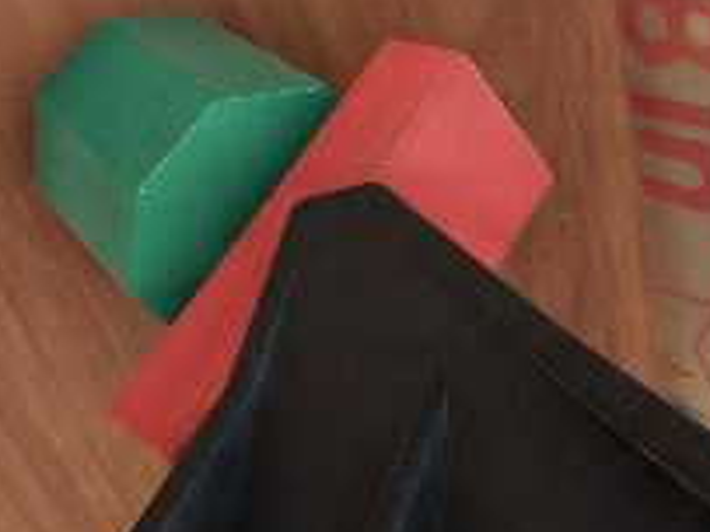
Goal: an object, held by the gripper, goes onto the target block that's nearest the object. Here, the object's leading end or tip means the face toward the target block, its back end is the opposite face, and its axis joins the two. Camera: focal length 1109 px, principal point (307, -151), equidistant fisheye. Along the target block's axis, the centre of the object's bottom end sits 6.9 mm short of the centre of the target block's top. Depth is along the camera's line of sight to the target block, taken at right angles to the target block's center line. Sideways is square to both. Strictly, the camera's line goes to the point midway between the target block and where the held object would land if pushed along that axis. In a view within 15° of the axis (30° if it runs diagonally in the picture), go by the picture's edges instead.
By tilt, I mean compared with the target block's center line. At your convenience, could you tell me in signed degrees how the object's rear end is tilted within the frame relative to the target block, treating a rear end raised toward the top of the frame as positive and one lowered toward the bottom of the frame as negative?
+9°
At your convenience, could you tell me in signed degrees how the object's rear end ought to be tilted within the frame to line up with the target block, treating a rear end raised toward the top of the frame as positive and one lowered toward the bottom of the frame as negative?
-9°
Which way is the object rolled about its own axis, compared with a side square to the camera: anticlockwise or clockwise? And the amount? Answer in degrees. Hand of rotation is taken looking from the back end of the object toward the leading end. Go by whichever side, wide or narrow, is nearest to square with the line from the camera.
clockwise, 13°
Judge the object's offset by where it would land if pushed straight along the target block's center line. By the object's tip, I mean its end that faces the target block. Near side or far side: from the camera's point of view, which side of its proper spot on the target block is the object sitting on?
Far side
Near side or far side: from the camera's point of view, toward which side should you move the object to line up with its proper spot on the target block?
Near side
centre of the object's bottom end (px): (311, 276)
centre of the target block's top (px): (266, 224)
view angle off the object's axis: 44°
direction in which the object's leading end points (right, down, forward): [-0.62, -0.01, 0.78]
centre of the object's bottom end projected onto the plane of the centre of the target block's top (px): (284, 254)
